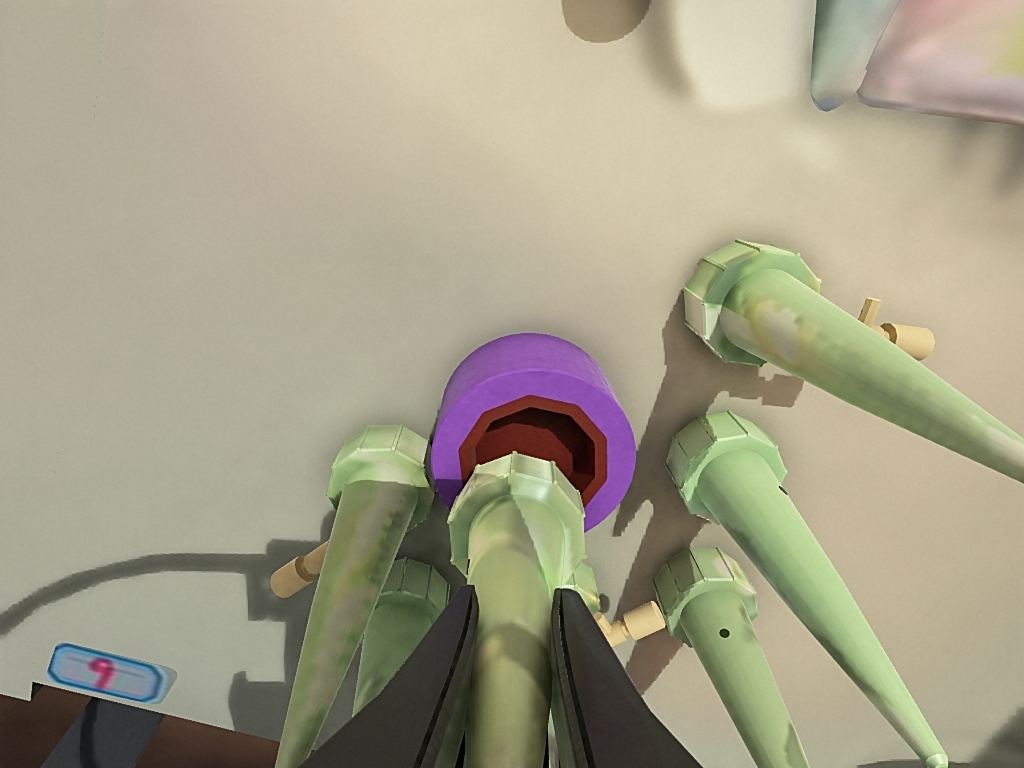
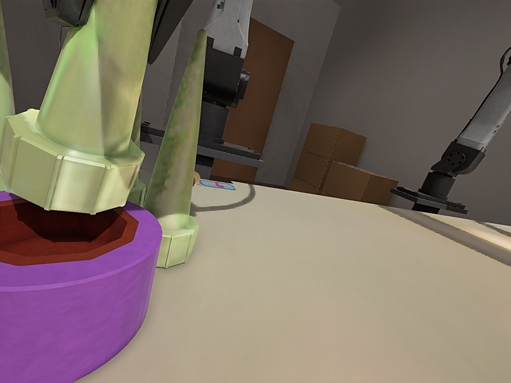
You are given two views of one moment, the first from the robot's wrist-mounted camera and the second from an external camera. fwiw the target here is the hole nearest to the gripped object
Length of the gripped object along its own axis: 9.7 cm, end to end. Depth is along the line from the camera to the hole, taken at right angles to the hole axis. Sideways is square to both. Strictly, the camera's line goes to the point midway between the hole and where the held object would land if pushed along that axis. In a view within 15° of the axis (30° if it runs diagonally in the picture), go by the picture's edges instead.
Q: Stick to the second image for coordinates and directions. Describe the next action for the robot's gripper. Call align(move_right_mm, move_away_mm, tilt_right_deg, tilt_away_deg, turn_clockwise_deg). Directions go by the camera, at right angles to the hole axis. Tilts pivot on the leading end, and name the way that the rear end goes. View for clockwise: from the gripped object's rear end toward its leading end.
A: align(-2.0, -9.4, -7, 12, 0)
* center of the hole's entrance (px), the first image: (534, 464)
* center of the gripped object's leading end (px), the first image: (518, 512)
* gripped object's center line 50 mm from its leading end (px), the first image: (512, 634)
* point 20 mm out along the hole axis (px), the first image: (539, 511)
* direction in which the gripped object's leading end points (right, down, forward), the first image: [0.03, -0.16, 0.99]
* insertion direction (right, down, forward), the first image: [-0.03, -0.39, 0.92]
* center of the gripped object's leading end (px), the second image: (73, 182)
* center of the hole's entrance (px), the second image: (60, 222)
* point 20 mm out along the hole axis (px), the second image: (66, 152)
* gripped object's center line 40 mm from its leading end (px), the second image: (110, 48)
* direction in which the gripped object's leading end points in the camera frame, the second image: [-0.48, 0.82, 0.33]
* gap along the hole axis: 8.8 mm
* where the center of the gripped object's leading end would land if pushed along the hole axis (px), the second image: (70, 208)
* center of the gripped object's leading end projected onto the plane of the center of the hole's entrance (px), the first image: (517, 492)
